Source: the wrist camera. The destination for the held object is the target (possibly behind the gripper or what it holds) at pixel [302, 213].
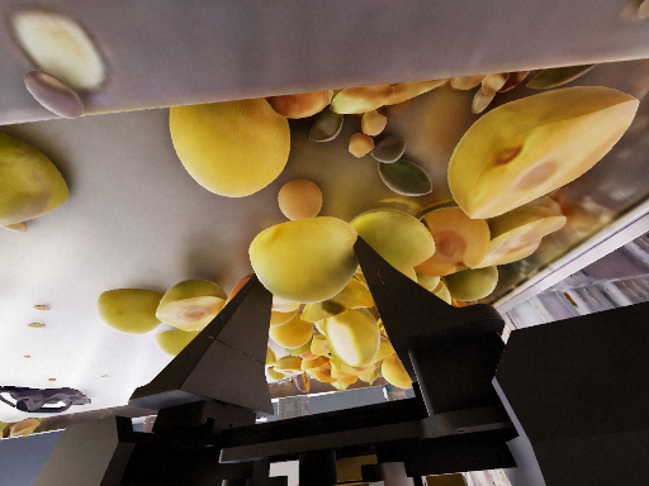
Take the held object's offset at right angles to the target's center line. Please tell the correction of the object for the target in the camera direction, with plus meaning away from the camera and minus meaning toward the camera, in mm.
-3.4 mm
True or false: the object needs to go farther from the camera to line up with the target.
False
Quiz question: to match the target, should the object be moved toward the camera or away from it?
Toward it
